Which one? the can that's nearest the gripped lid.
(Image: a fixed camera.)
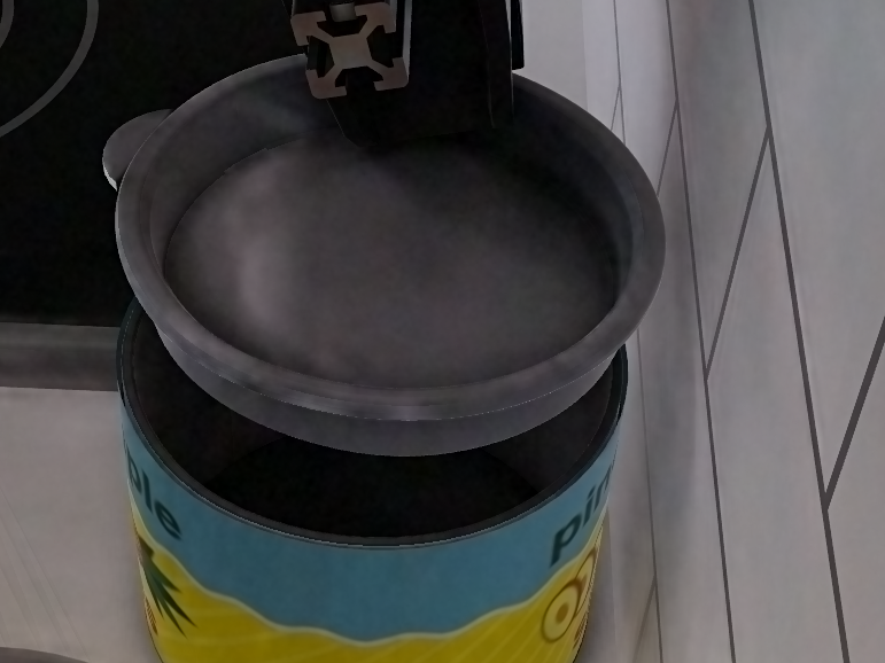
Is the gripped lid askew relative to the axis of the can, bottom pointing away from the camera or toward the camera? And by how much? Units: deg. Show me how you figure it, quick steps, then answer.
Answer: If it were straight, the gripped lid would be seen about 45° from end-on
It's seen about 47° from end-on
Its upper end leans 47 - 45 = 2° away from the camera, so its bottom points toward the camera
So: Toward, 2°
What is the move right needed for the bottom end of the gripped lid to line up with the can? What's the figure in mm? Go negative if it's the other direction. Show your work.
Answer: Bottom at [391, 284], can at [375, 353]
Gap along the axis ≈ 9.1 mm
Pushed straight in, it lands at [389, 334]
Its miss has a component of 13.6 px right
Scale that way ≈ 7.89 px/mm
Offset = 13.6 / 7.89 = 1.7 mm
So: -1.7
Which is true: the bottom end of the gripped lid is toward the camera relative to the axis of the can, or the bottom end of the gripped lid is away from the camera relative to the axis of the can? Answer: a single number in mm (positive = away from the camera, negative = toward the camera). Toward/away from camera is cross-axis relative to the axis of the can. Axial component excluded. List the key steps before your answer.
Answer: Bottom at [391, 284], can at [375, 353]
Gap along the axis ≈ 9.1 mm
Pushed straight in, it lands at [389, 334]
Its miss has a component of 19.2 px away from the camera
Scale that way ≈ 5.69 px/mm
Offset = 19.2 / 5.69 = 3.4 mm
So: 3.4
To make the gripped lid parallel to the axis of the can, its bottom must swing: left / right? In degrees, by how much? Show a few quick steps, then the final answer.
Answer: Bottom at [391, 284]
10 mm back along its center line: [394, 223]
If it were straight, that would be at [393, 225]
The difference has a component of 0.9 px right
At about 8.3 px/mm, that's 0.9 / 8.3 = 0.1 mm
Its upper end leans asin(0.1 / 10) = 1° that way, so its bottom points left
So: Right, 1°
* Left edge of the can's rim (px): [132, 344]
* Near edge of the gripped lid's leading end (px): [386, 461]
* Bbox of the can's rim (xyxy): [131, 191, 610, 536]
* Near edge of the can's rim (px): [368, 541]
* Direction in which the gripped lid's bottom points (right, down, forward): [-0.10, 0.68, 0.73]
